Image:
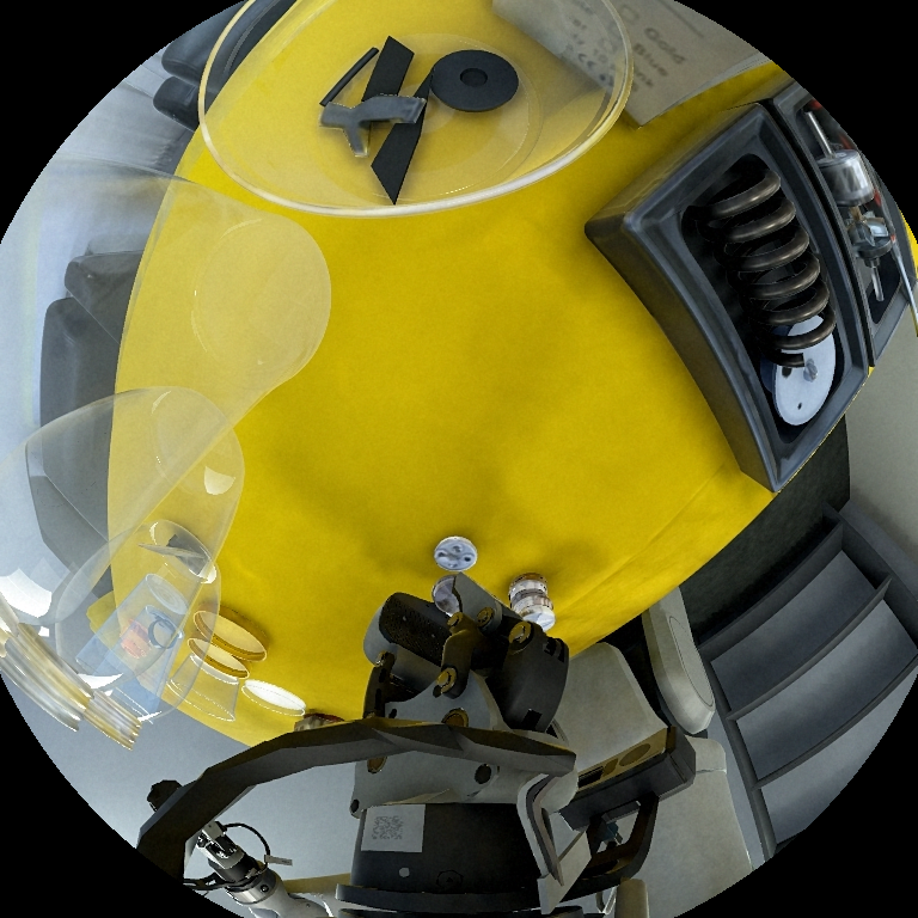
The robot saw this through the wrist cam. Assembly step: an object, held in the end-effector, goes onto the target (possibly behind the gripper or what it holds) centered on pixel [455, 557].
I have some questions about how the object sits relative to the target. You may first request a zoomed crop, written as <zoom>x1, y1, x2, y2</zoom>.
<zoom>400, 510, 520, 630</zoom>
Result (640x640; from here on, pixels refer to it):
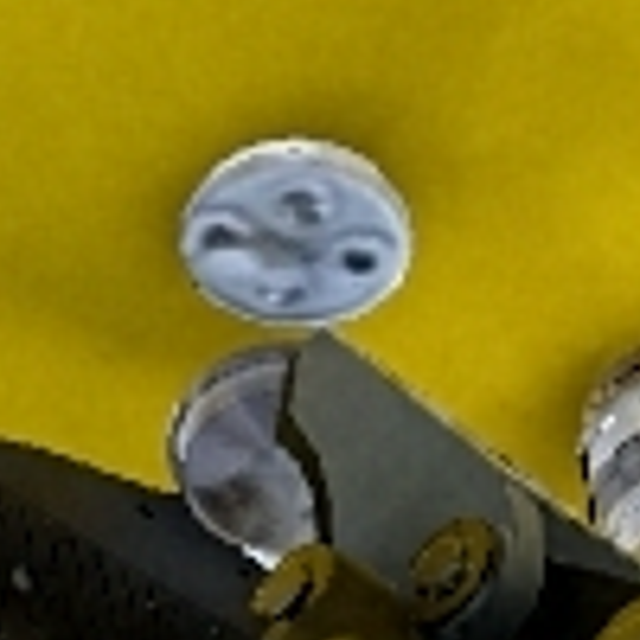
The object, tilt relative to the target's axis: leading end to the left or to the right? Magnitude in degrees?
Left, 0.8 degrees
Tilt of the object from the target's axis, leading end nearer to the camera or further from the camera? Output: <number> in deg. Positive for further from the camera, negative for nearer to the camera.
10.3
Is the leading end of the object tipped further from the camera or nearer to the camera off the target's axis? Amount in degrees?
Further, 10.3 degrees
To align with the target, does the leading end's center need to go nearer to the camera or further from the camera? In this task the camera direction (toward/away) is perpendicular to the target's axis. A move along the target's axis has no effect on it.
Nearer
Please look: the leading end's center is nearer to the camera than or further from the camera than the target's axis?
Further
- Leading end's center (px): (294, 435)
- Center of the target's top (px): (296, 252)
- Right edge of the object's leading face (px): (421, 434)
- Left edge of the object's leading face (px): (168, 434)
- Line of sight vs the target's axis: 44.5 degrees
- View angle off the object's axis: 39.8 degrees
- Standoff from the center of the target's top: 25.8 mm
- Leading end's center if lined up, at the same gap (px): (294, 426)
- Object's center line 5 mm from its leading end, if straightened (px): (294, 472)
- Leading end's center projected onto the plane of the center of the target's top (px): (296, 262)
